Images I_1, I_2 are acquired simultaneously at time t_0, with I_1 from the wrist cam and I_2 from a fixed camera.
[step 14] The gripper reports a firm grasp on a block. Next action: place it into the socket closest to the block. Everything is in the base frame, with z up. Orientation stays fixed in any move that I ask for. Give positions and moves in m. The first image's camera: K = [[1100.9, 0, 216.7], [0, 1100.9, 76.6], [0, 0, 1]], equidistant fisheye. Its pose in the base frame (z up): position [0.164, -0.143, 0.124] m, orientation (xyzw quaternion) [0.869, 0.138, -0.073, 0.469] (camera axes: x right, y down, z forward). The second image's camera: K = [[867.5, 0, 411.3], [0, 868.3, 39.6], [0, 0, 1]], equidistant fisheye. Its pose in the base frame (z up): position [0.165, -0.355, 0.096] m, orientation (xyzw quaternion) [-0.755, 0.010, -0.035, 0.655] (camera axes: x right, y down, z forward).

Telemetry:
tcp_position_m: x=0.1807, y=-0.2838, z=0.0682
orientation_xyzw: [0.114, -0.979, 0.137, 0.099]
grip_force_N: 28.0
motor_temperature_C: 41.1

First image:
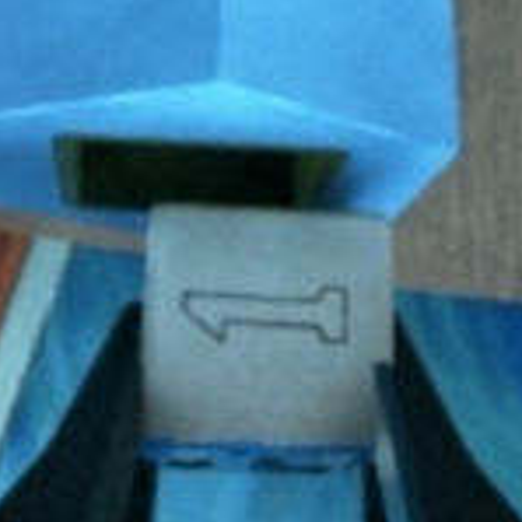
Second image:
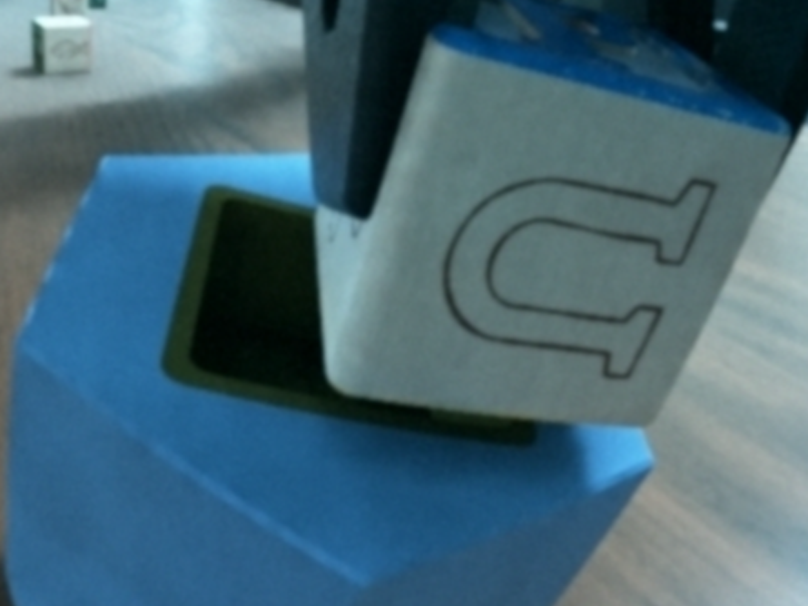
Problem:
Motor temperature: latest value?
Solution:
41.1 C
